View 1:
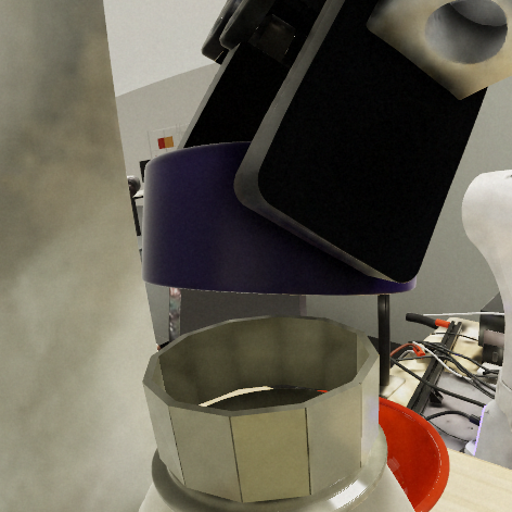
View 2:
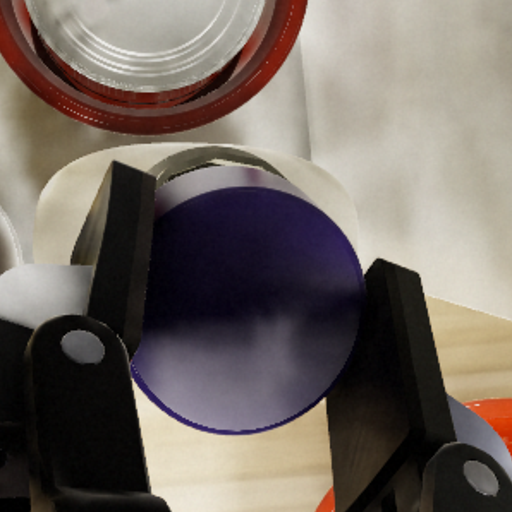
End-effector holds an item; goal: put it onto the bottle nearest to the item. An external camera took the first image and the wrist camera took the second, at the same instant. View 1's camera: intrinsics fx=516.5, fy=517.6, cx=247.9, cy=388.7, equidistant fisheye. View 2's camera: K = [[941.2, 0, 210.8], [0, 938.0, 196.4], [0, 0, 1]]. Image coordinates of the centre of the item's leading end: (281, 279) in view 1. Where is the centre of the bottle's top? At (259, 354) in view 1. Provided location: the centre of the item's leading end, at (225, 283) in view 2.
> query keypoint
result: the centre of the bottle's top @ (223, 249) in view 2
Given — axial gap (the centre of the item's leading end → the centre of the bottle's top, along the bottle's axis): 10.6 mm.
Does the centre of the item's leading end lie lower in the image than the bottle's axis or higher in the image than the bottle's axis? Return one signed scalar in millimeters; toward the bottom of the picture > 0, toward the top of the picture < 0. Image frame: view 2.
5
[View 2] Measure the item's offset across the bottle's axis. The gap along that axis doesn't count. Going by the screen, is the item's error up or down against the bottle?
The error is down on the screen.
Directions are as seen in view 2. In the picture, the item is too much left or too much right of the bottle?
Too much left
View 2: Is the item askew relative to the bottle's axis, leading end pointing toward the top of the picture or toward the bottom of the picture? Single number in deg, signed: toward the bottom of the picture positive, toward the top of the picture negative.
-12
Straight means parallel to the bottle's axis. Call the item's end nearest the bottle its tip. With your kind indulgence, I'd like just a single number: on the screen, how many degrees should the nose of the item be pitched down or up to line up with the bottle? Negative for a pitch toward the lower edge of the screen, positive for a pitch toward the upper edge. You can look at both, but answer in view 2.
-12°
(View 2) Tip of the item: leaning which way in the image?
Left
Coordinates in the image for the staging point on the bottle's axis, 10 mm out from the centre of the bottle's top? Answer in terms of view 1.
(252, 292)
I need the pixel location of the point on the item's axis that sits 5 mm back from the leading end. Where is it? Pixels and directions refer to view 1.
(281, 247)
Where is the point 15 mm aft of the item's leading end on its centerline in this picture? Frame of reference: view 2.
(241, 310)
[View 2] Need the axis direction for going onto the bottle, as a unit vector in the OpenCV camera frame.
[-0.10, 0.01, 0.99]
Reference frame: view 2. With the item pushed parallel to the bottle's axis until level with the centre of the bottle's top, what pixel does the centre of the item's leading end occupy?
(218, 278)
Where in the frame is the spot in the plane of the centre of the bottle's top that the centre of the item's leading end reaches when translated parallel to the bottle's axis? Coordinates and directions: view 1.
(286, 344)
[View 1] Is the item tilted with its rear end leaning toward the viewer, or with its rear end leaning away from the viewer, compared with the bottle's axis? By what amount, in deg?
away, 11°
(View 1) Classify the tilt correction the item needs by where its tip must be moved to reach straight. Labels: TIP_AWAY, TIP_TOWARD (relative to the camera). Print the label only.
TIP_AWAY
